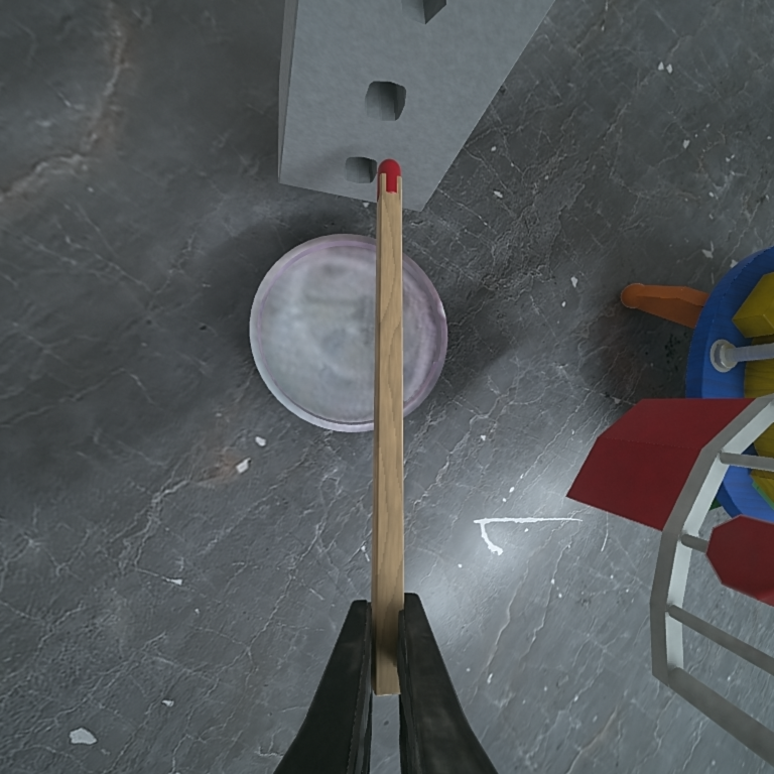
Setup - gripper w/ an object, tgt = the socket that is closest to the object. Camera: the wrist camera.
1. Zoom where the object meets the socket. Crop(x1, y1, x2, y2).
crop(280, 20, 500, 240)
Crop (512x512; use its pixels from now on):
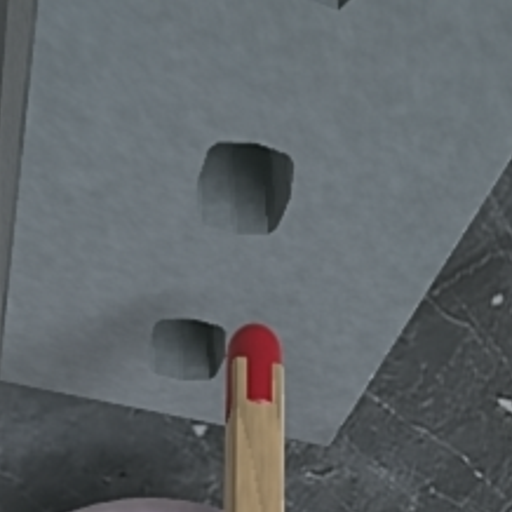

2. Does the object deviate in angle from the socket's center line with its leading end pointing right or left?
right

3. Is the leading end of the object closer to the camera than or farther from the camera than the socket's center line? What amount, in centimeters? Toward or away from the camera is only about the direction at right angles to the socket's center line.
farther, 0.43 cm

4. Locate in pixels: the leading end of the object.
(254, 332)

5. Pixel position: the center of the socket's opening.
(244, 190)

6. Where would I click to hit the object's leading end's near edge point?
(252, 313)

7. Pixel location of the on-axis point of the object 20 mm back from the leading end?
(253, 462)

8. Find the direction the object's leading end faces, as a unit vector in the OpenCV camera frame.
[0.01, -0.97, 0.26]

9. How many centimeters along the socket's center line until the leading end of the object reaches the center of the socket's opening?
1.81 cm

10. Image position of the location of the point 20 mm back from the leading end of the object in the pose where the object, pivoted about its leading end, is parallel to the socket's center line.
(263, 465)

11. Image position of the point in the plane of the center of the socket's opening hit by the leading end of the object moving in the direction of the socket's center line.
(246, 220)

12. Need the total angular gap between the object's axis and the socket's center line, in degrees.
4°
